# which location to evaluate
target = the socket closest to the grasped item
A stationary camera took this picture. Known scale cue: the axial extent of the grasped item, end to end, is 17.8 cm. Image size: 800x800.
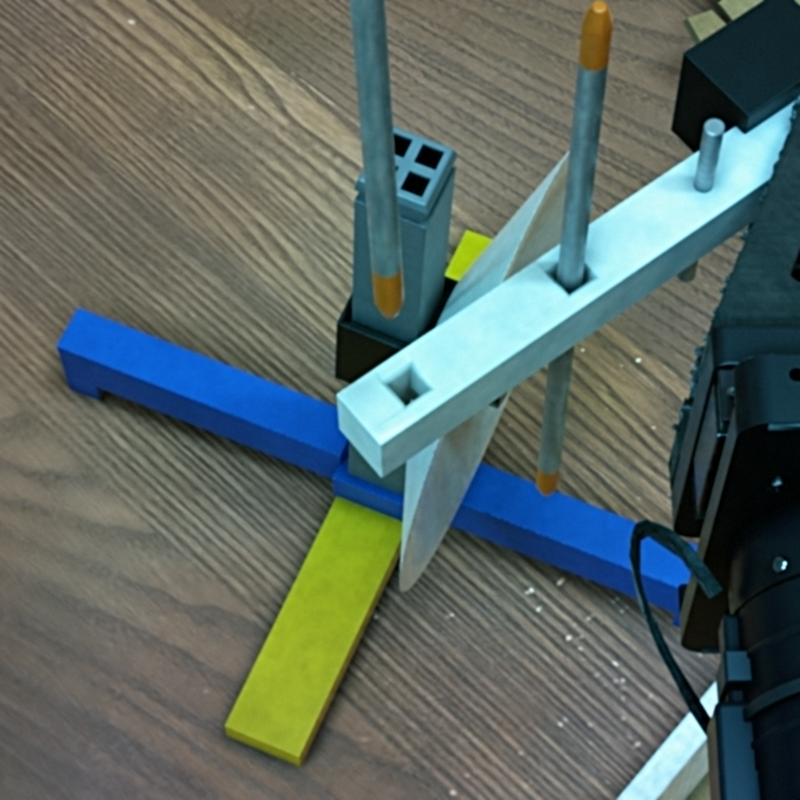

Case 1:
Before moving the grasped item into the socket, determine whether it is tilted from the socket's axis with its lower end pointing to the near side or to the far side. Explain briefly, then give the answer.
Lower end at [390, 313]
50 mm back along its center line: [376, 128]
If it were straight, that would be at [388, 159]
The difference has a component of 32.5 px to the far side
At about 5.28 px/mm, that's 32.5 / 5.28 = 6.2 mm
Its rear end leans asin(6.2 / 50) = 7° that way, so its lower end points to the near side
So: Near side
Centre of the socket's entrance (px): [408, 385]
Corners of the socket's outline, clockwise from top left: [384, 382], [411, 364], [431, 387], [405, 406]
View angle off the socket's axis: 27°
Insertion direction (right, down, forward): [0.00, 0.45, 0.89]
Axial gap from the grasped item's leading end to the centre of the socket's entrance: 28.0 mm
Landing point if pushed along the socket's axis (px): [391, 385]
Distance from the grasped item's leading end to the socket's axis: 3.2 mm
